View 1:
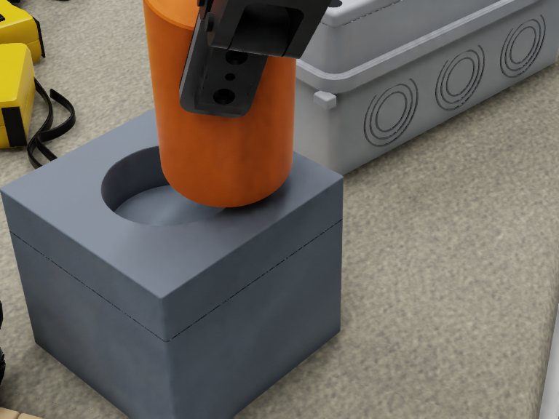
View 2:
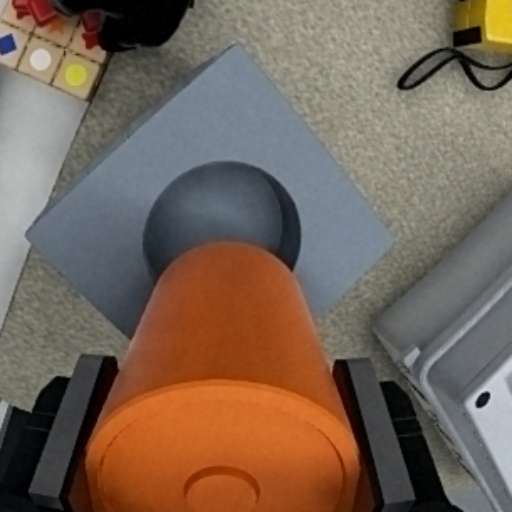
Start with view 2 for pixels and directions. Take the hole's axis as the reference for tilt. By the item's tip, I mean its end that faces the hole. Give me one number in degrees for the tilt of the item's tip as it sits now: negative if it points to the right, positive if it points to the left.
-13°
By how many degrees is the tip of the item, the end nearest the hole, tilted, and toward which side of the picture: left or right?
13° to the right
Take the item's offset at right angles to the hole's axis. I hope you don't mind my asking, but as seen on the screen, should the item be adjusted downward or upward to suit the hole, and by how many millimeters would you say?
Upward, 21.0 mm
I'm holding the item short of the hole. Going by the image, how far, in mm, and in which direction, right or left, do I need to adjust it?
1.3 mm, right
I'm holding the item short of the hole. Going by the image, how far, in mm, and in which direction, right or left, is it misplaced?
1.3 mm, left
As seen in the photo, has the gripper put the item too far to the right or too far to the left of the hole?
It has put it too far to the left.
